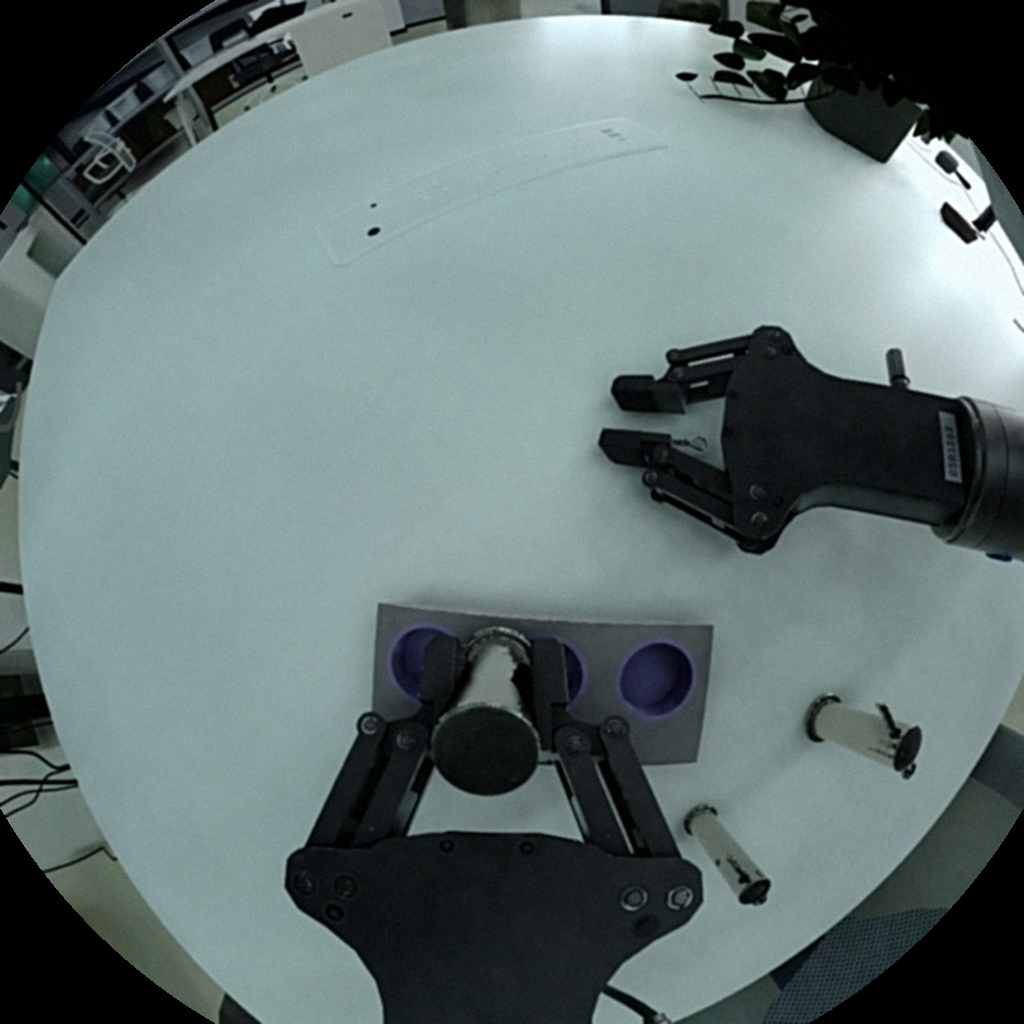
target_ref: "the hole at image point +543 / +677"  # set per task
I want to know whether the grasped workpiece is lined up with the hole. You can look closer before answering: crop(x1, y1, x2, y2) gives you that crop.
crop(390, 550, 640, 800)
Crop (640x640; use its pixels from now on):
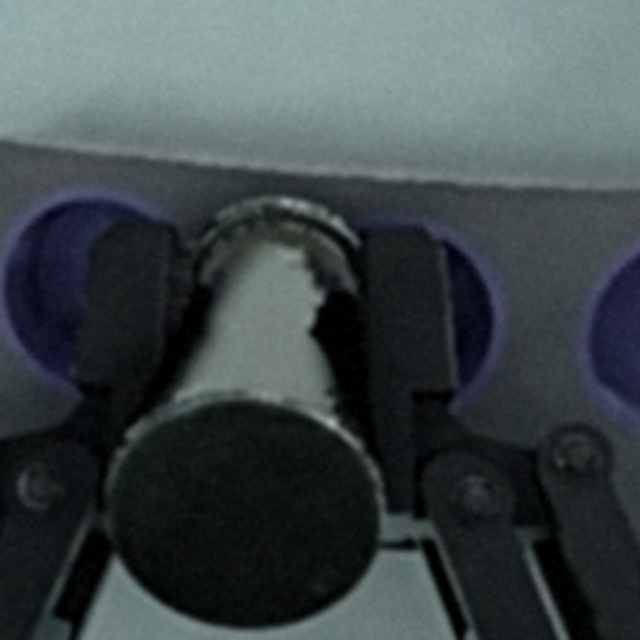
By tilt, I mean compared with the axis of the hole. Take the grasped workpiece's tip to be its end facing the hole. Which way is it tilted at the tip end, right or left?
left
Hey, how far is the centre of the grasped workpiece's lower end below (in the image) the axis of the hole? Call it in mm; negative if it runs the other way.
-5.5
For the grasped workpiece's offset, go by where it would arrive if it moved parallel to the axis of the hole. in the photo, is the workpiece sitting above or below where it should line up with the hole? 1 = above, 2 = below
1
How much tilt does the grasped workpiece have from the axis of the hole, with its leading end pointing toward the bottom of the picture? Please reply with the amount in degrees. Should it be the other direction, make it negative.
-4
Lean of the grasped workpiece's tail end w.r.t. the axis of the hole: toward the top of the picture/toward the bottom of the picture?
Down
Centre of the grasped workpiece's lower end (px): x=278, y=293
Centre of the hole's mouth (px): x=392, y=325
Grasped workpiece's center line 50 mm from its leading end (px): x=254, y=442
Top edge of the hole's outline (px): x=392, y=227
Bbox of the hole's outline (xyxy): [291, 227, 492, 418]
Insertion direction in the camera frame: [0.05, 0.19, 0.98]
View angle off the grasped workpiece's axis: 15°
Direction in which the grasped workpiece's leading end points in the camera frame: [0.01, 0.12, 0.99]
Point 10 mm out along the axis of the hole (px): x=394, y=341
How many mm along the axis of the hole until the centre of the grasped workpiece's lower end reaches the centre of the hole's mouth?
Can't tell exactly from nearly end-on: roughly 3 to 18 mm. A side view would settle it.
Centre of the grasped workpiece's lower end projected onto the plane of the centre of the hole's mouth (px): x=282, y=285
